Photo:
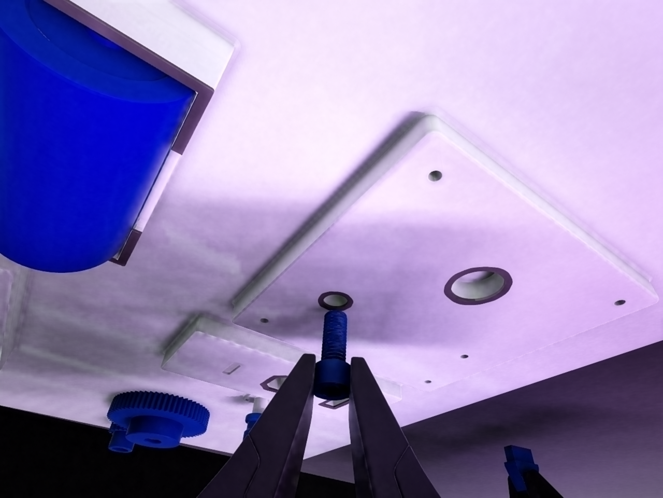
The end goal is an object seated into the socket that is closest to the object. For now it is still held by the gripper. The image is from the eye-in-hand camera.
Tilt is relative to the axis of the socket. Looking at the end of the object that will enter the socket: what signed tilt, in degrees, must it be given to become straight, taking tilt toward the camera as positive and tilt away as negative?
3.8°

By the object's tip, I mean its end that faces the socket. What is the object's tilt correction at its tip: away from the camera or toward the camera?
The tip needs 3.8° toward the camera.

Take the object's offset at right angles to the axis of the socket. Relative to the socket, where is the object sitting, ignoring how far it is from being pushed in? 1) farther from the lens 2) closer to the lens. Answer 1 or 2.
1

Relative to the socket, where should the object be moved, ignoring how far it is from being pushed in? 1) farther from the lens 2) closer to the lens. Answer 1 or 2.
2
